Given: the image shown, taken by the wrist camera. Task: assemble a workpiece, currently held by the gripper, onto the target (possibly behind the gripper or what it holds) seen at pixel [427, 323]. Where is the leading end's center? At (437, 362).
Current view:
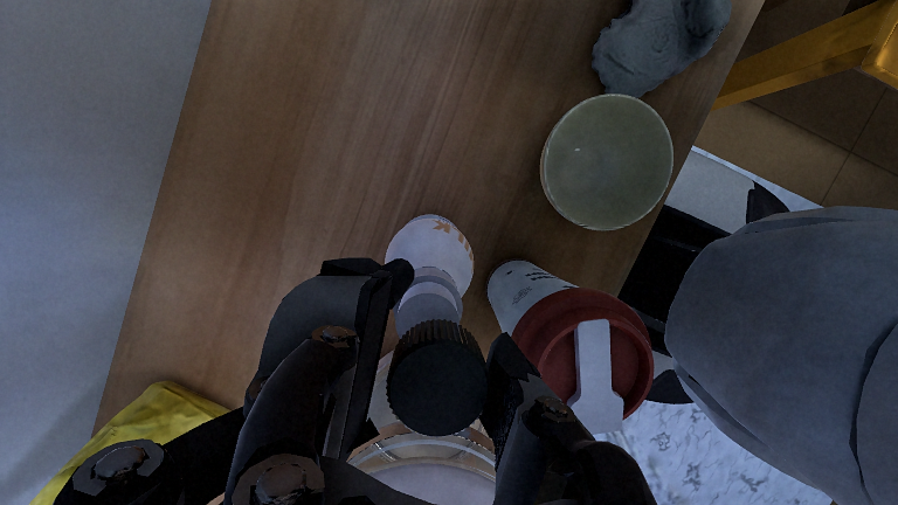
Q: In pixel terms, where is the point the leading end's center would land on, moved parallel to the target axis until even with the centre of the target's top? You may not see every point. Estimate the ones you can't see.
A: (436, 337)
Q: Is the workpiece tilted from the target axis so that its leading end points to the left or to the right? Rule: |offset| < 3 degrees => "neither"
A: neither
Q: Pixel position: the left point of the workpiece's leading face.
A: (392, 363)
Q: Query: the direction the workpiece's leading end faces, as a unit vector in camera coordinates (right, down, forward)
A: [-0.06, -0.11, 0.99]
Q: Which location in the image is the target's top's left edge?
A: (395, 324)
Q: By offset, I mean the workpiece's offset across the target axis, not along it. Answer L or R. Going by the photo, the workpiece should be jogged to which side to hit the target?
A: L
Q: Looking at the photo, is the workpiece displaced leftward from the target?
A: No
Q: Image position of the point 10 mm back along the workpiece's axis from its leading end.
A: (438, 375)
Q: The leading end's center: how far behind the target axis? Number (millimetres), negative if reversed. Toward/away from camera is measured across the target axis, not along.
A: 5.9
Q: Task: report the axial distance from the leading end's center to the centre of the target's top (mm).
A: 20.9
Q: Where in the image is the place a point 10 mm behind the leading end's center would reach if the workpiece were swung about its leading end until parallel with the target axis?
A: (437, 377)
